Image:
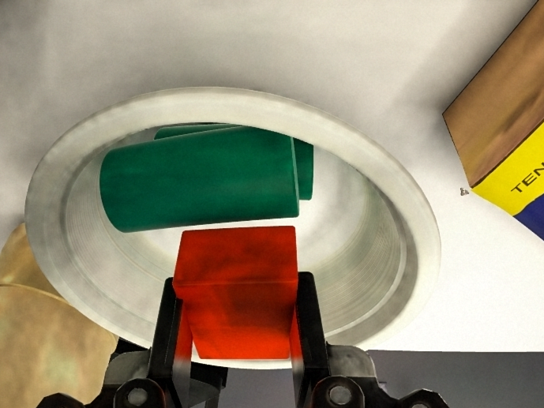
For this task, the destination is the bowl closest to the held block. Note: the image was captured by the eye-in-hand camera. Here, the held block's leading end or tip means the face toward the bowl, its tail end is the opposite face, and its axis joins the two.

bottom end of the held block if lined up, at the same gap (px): [222, 295]
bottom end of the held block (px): [242, 275]
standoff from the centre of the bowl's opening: 3 mm
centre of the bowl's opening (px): [223, 287]

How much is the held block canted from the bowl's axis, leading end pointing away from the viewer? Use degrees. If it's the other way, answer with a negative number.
0.9

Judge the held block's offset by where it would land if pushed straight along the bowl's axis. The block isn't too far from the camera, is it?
No, it isn't.
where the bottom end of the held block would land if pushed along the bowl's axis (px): [243, 267]

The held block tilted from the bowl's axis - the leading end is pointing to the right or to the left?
left

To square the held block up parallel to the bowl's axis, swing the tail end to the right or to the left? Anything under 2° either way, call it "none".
left
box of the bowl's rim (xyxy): [45, 123, 415, 363]
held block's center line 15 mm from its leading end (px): [240, 314]

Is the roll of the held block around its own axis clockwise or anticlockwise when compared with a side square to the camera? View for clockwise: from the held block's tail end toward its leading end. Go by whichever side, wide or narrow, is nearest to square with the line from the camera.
anticlockwise
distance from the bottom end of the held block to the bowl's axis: 15 mm
